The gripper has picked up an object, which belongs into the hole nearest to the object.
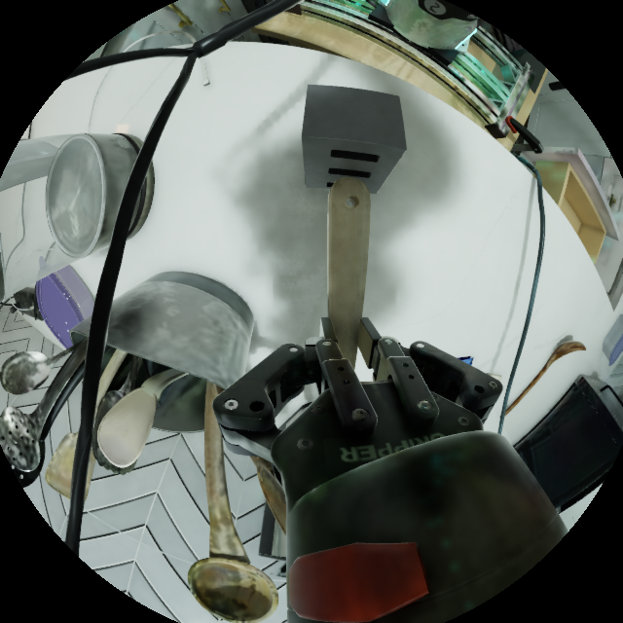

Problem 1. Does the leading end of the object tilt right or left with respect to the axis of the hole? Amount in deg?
left, 1°
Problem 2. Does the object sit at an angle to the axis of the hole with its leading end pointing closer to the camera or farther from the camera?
closer
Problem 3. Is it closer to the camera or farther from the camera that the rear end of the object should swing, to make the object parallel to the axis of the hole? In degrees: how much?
closer, 11°
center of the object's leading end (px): (349,178)
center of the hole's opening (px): (349,172)
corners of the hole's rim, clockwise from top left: (328,167), (372,172), (369,178), (328,173)
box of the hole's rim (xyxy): [328, 167, 372, 178]
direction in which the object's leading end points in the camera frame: [0.02, -0.96, -0.28]
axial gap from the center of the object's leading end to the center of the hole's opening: 4.6 mm
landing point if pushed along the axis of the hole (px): (349,172)
